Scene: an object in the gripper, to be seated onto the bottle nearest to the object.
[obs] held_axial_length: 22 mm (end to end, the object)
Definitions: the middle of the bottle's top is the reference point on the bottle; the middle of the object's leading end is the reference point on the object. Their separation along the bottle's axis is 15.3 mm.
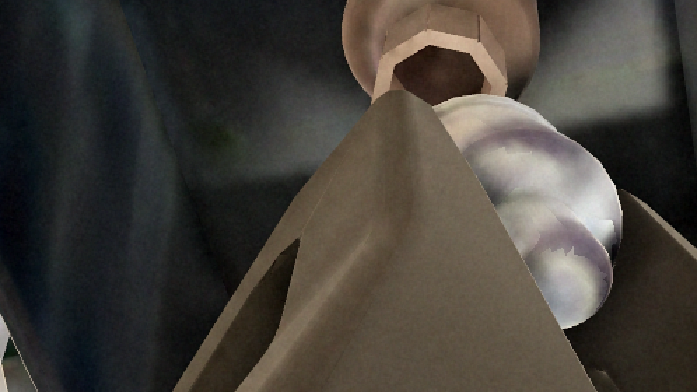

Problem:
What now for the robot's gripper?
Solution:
Swing the object's tail end 14.3° left and 13.9° away from the camera, pivoting on its leading end. Move the object 3 mm left and 3 mm towards the camera. Then guide it straight on.
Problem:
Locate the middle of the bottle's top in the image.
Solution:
(438, 94)
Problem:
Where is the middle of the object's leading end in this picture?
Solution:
(474, 198)
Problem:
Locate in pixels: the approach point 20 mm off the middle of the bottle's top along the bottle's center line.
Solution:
(430, 194)
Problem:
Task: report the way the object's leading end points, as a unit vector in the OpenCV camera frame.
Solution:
[-0.23, -0.19, 0.95]
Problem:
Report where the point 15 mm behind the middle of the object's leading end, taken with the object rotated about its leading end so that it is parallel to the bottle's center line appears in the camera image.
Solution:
(474, 303)
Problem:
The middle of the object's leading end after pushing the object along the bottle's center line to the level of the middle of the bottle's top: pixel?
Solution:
(474, 122)
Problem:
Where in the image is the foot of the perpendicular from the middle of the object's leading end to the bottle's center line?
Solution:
(432, 166)
